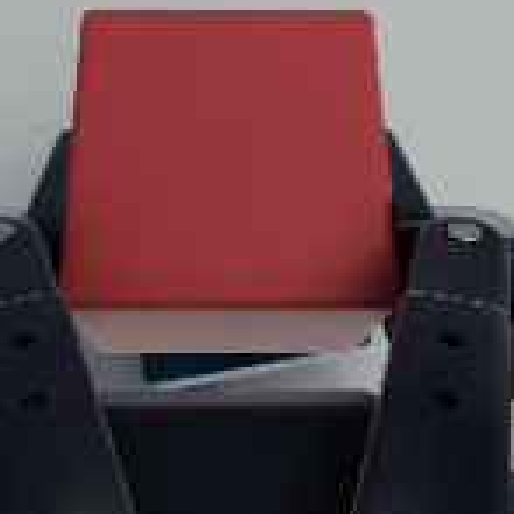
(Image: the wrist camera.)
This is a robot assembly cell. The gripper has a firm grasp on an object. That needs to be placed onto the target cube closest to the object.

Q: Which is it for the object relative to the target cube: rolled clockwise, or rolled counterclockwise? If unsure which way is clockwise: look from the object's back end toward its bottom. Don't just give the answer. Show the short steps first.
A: Across its bottom, its midline runs from [106, 228] to [345, 228]
Matched to the target cube, that would run from [106, 247] to [342, 210]
So it's rolled about 9° clockwise
Answer: Clockwise
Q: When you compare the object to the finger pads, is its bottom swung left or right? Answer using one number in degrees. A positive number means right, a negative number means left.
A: 0
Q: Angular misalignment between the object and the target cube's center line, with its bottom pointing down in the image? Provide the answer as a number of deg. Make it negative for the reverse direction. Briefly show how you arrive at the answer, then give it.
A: Bottom at [225, 228]
30 mm back along its center line: [227, 182]
If it were straight, that would be at [225, 193]
The difference has a component of 11.3 px up in the image
At about 5.6 px/mm, that's 11.3 / 5.6 = 2.0 mm
Its back end leans asin(2.0 / 30) = 4° that way, so its bottom points down in the image
Answer: +4
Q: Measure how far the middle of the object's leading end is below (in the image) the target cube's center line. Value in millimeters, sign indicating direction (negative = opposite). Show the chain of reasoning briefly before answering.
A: Bottom at [225, 228], target cube at [239, 245]
Gap along the axis ≈ 13.8 mm
Pushed straight on, it lands at [226, 241]
Its miss has a component of 4.3 px up in the image
Scale that way ≈ 4.53 px/mm
Offset = 4.3 / 4.53 = 0.9 mm
Answer: -0.9
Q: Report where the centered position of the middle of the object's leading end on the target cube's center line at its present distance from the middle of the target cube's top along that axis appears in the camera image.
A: [240, 233]
